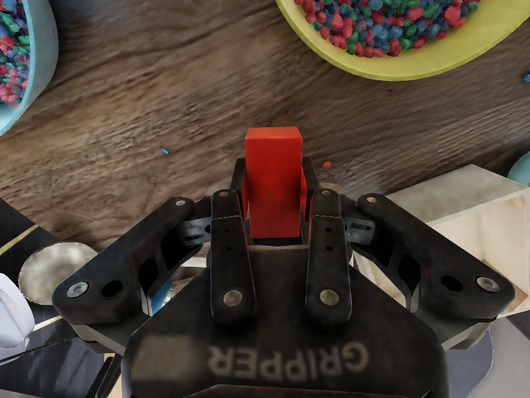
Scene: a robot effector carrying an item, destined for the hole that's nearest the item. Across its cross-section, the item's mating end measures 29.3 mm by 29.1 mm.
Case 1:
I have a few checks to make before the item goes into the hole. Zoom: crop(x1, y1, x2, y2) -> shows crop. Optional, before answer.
crop(180, 100, 390, 310)
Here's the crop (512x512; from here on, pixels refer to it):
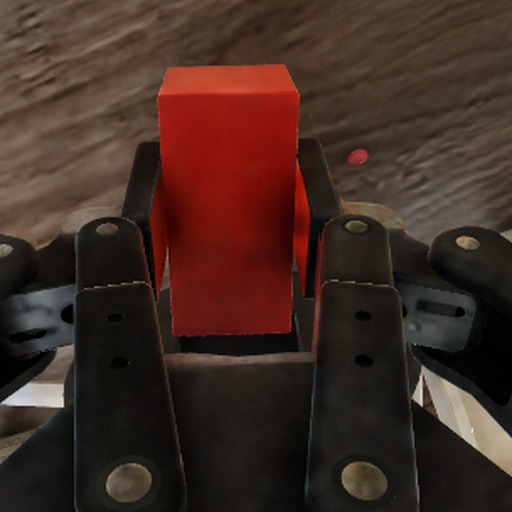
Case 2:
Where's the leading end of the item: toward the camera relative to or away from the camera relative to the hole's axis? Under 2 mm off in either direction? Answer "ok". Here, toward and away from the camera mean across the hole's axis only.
Away
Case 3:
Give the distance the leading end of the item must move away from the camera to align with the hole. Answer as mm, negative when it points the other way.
-4
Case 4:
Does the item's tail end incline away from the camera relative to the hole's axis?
No
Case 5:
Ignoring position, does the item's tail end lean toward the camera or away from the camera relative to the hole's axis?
Toward
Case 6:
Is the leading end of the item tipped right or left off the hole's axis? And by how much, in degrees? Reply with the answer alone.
Left, 7°
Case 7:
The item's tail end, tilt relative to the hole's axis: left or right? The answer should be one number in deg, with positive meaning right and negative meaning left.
+7
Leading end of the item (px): (230, 304)
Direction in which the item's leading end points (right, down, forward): [0.03, 0.90, 0.44]
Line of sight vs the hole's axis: 56°
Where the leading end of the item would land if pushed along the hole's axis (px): (236, 342)
